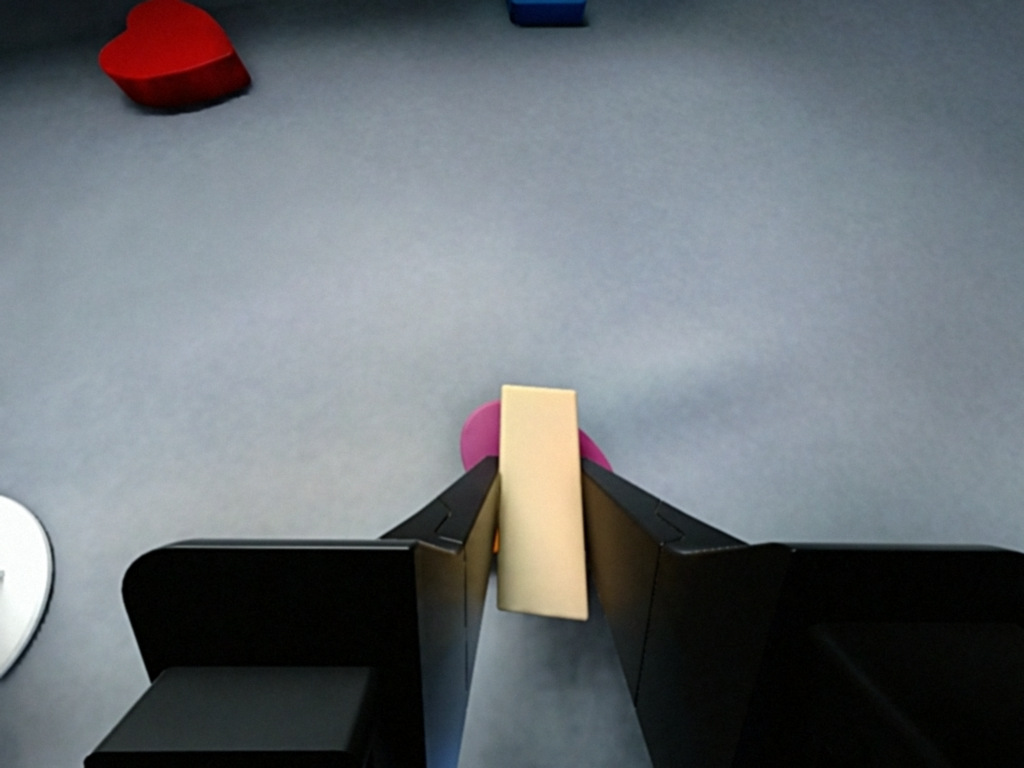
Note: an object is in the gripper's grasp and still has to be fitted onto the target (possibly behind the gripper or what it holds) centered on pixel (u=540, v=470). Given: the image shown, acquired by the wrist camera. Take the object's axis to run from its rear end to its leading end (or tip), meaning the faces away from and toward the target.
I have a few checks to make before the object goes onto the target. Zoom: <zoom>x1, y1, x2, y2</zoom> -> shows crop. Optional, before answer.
<zoom>410, 380, 720, 690</zoom>
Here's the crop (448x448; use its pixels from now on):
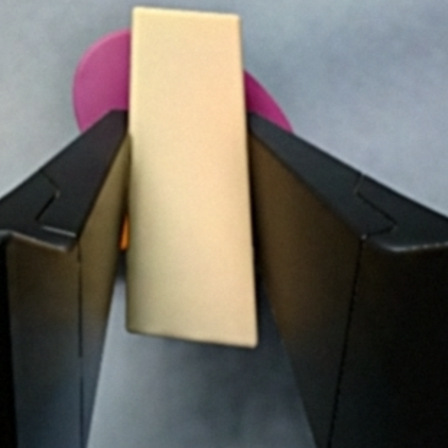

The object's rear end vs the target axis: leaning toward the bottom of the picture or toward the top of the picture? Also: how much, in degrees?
1° up

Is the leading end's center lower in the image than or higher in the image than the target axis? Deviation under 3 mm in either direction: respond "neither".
lower

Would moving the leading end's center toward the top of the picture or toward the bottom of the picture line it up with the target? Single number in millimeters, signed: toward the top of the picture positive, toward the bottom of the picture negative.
7

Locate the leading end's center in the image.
[178, 160]

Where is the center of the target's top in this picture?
[188, 130]

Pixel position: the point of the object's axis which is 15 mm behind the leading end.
[186, 162]

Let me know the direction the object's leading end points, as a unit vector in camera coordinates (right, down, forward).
[-0.04, 0.27, 0.96]

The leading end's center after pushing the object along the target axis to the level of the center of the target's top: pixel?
[178, 160]
